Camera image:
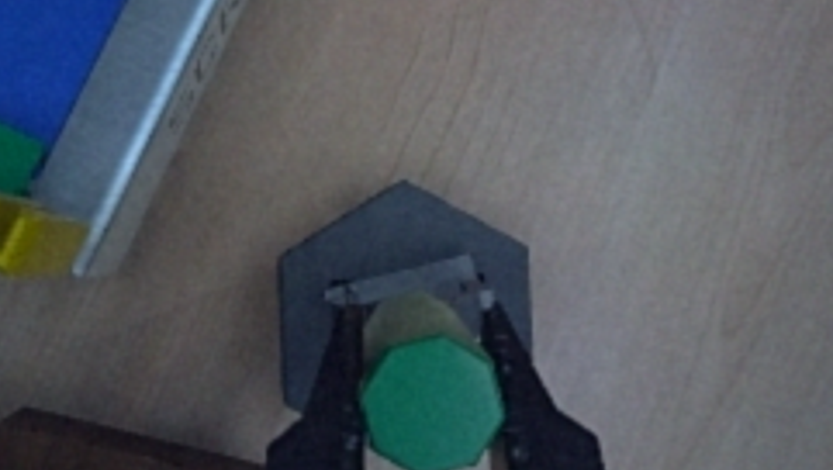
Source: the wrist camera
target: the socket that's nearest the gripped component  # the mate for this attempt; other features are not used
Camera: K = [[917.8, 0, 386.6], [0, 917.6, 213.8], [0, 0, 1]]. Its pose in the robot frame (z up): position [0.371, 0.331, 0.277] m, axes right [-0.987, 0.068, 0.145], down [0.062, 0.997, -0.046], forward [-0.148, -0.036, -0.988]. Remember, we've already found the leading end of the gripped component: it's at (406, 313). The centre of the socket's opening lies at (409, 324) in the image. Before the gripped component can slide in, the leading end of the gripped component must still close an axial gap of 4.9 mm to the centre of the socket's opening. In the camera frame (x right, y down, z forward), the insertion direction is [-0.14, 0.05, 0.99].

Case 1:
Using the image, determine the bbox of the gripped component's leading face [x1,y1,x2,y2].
[321, 251, 491, 375]
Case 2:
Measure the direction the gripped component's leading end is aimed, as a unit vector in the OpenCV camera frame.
[-0.02, -0.01, 1.00]
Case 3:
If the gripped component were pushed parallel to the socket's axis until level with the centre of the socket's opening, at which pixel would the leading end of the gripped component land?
(403, 312)
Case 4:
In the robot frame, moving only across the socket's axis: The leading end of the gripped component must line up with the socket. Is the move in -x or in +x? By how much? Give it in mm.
2 mm -x
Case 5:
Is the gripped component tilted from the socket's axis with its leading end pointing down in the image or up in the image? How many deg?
3 degrees up
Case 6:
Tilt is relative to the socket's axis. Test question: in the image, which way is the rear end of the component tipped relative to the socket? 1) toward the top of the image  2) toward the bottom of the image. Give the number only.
2
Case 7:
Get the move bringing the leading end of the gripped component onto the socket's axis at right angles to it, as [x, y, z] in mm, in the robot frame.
[-1.5, 3.4, 0.0]
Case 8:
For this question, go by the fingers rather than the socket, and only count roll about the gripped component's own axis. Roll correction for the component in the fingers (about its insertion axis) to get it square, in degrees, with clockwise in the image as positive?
13°
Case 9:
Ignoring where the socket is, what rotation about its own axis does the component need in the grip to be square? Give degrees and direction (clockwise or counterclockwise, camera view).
13° clockwise
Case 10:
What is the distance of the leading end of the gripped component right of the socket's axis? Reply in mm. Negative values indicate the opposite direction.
-2
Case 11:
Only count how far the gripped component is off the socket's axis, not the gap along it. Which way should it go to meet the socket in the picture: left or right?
Right
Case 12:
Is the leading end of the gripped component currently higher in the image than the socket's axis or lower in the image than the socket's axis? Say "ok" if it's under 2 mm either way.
higher
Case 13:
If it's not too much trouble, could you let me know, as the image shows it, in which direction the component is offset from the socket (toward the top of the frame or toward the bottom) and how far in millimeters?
Toward the top of the frame, 3 mm
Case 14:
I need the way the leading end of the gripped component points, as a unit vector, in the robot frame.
[-0.13, -0.04, -0.99]
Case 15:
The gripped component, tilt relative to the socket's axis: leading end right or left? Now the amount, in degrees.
7 degrees right
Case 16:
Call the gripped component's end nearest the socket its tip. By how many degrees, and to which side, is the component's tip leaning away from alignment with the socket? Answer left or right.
7 degrees, right
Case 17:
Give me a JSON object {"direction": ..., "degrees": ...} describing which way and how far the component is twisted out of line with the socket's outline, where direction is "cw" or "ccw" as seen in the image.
{"direction": "ccw", "degrees": 12}
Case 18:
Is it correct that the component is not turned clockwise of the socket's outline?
Yes
